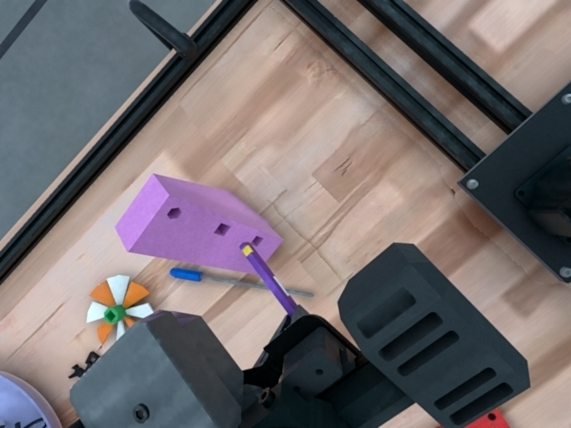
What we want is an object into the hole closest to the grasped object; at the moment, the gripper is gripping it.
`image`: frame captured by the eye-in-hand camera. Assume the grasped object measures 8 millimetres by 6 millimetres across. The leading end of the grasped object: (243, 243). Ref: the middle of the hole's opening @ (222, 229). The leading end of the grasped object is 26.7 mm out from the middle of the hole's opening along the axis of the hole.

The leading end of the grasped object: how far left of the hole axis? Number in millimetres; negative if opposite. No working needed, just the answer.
-5.1
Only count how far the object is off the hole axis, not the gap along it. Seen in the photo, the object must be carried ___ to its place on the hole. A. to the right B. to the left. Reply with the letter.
B
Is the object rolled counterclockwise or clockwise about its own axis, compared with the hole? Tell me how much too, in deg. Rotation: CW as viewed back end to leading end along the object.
Hard to tell from this view: probably between 20° clockwise and 17° counterclockwise. A closer look or another angle would help.
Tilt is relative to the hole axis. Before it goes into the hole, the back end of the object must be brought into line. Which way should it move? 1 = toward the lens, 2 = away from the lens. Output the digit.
1
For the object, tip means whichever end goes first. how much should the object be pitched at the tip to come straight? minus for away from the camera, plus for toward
-17°
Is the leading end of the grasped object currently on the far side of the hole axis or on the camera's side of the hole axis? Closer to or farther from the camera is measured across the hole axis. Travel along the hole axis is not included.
Camera's side
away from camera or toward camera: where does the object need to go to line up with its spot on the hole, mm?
away from camera, 4.0 mm
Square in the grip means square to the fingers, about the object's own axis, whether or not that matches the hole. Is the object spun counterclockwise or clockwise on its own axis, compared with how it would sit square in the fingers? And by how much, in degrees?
Hard to tell from this view: probably between 15° clockwise and 22° counterclockwise. I'd look again from closer, or from another side.
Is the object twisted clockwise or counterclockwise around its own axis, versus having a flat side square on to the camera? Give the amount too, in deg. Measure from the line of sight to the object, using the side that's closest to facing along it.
Hard to tell from this view: probably between 26° counterclockwise and 63° counterclockwise. A closer look or another angle would help.
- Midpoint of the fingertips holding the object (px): (299, 314)
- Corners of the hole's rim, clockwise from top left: (221, 222), (231, 226), (223, 236), (213, 232)
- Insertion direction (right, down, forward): [-0.61, -0.56, 0.55]
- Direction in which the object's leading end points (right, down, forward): [-0.61, -0.73, 0.31]
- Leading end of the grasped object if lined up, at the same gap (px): (240, 250)
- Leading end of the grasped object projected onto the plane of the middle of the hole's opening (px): (225, 223)
